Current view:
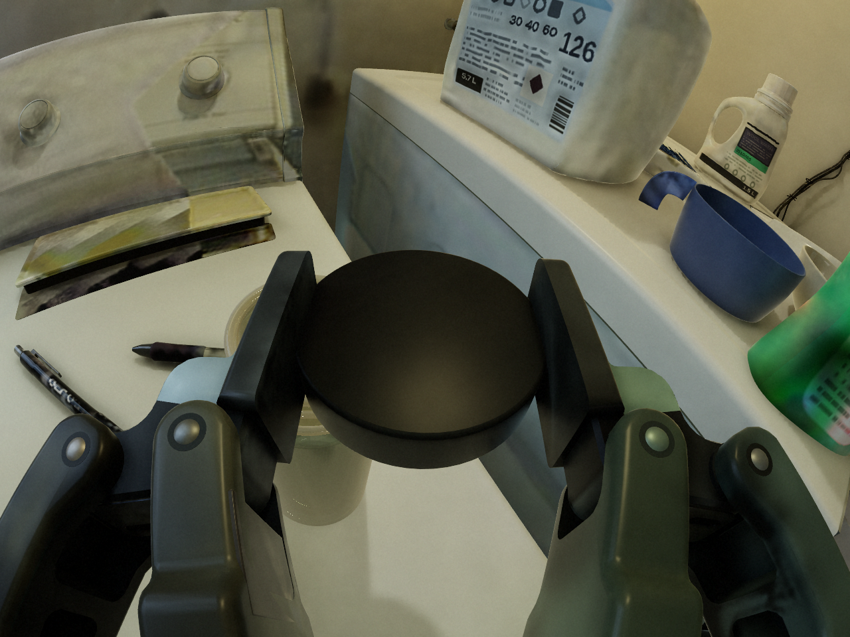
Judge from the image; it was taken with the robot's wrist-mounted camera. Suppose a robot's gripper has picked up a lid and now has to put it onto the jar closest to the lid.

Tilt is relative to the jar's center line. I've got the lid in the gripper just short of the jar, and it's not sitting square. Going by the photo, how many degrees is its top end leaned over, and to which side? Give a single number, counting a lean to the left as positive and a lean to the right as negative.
8°

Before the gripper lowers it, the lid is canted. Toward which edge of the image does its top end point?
Left

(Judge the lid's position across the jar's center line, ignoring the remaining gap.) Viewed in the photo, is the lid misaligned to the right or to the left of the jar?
Right

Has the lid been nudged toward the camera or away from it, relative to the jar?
Toward it
